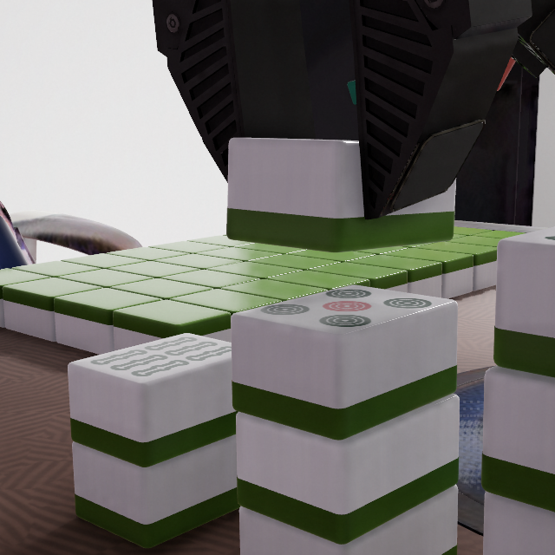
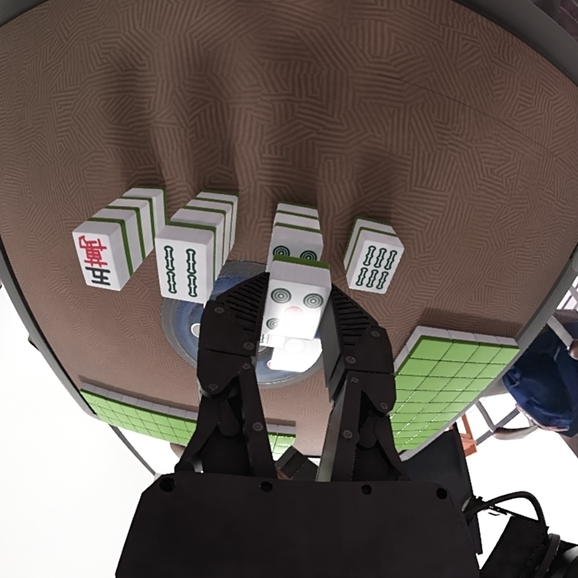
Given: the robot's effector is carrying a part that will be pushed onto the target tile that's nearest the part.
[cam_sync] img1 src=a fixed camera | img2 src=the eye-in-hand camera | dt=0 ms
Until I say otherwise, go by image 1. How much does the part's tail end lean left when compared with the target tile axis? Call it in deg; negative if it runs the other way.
-2
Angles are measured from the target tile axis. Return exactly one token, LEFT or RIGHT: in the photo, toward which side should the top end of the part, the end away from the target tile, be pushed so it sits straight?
LEFT
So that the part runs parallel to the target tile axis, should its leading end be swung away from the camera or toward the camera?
away
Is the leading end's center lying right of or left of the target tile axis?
left
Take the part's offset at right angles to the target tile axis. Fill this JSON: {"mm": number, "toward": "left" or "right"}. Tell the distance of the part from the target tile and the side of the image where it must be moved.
{"mm": 1, "toward": "right"}
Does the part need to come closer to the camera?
Yes.
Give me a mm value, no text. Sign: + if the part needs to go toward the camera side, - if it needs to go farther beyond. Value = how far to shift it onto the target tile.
4
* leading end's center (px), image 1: (342, 240)
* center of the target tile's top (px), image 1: (346, 306)
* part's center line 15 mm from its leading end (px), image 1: (344, 180)
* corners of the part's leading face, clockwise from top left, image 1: (222, 239), (347, 229), (456, 241), (335, 254)
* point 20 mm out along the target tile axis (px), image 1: (346, 226)
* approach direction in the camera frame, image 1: [0.02, 0.98, 0.18]
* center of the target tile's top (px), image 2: (291, 270)
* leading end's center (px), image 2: (295, 287)
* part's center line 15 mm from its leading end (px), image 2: (294, 302)
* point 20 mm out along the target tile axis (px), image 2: (290, 287)
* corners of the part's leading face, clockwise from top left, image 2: (273, 252), (329, 262), (313, 315), (265, 308)
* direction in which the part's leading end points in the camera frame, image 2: [0.05, -0.65, 0.76]
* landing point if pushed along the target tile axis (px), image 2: (295, 273)
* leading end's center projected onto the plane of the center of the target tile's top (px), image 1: (342, 302)
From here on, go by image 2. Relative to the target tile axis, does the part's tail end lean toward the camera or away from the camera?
away
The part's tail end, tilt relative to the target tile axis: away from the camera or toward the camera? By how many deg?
away, 3 degrees
